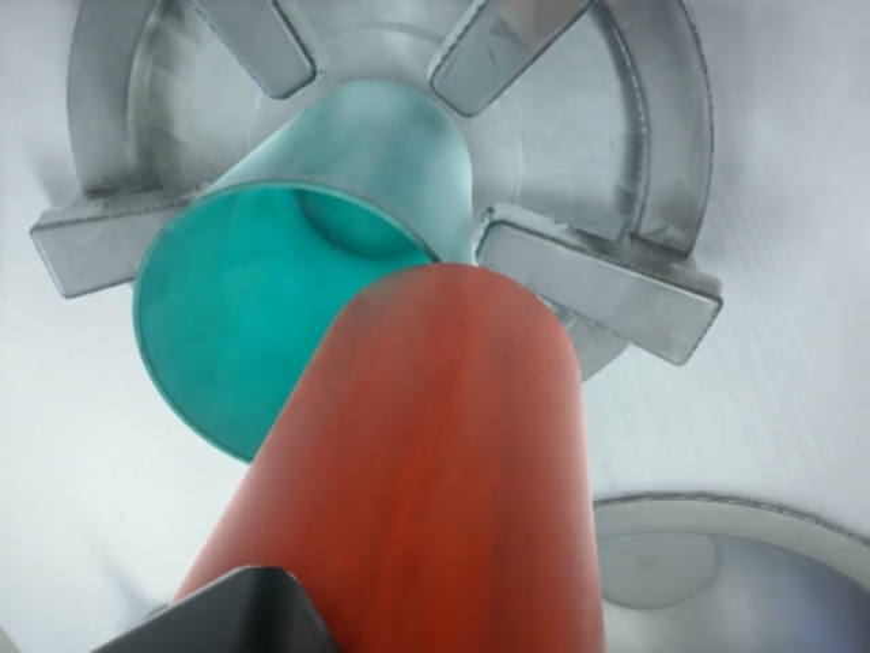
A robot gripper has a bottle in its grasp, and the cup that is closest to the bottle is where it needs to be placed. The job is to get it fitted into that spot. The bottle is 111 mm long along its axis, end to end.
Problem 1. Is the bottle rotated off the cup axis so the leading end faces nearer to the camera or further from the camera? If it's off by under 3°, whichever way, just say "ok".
further

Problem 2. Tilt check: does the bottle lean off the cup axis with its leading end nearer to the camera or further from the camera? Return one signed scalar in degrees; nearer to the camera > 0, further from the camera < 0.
-8
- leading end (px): (447, 388)
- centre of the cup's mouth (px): (299, 344)
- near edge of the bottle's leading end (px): (491, 269)
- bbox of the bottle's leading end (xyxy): [317, 261, 580, 502]
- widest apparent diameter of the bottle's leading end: 265 px
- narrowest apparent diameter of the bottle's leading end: 239 px
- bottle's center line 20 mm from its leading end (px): (431, 467)
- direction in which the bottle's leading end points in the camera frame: [0.10, -0.37, 0.92]
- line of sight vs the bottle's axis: 26°
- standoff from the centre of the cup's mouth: 6.5 mm
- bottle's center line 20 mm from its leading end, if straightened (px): (429, 488)
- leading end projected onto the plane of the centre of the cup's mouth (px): (452, 362)
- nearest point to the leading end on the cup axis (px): (287, 369)
